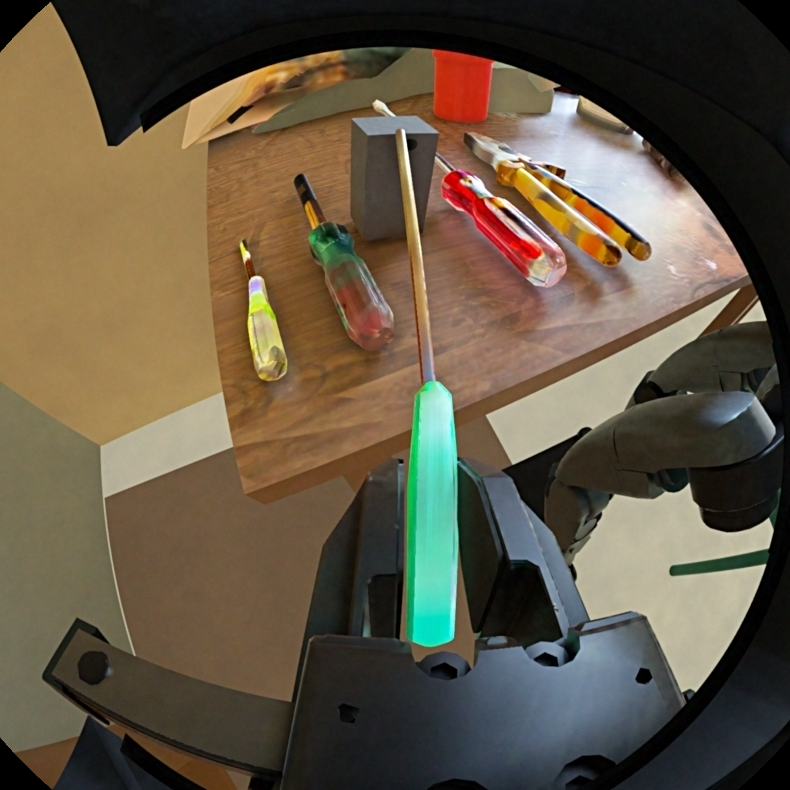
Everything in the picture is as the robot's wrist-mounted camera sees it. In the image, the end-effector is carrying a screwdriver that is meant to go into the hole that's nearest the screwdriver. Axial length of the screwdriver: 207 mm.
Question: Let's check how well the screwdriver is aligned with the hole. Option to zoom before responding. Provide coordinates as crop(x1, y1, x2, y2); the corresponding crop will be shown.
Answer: crop(360, 80, 460, 180)
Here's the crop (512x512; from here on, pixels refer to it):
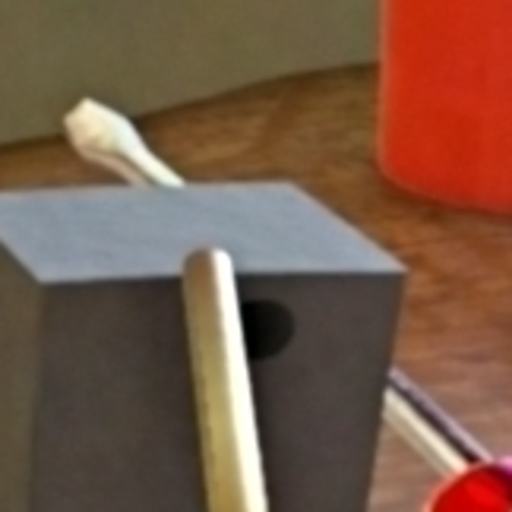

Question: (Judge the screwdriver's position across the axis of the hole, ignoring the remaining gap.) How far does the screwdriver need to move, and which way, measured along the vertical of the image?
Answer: 9.4 mm toward the bottom

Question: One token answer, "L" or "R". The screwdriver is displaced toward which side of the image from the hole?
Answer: L

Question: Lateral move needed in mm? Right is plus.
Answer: 6.9 mm

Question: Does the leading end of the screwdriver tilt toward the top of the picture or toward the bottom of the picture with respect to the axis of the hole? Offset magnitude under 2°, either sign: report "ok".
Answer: Up

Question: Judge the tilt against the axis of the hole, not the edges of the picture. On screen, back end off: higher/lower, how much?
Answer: Lower, 12.5°

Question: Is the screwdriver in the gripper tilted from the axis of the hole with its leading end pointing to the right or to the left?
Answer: Right
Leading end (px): [205, 264]
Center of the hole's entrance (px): [258, 329]
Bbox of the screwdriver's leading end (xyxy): [181, 246, 229, 282]
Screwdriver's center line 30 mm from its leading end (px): [212, 446]
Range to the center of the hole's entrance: 19.9 cm
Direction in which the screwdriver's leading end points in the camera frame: [-0.01, -0.96, 0.26]
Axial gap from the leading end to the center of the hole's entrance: 0.0031 m
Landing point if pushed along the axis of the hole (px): [194, 254]
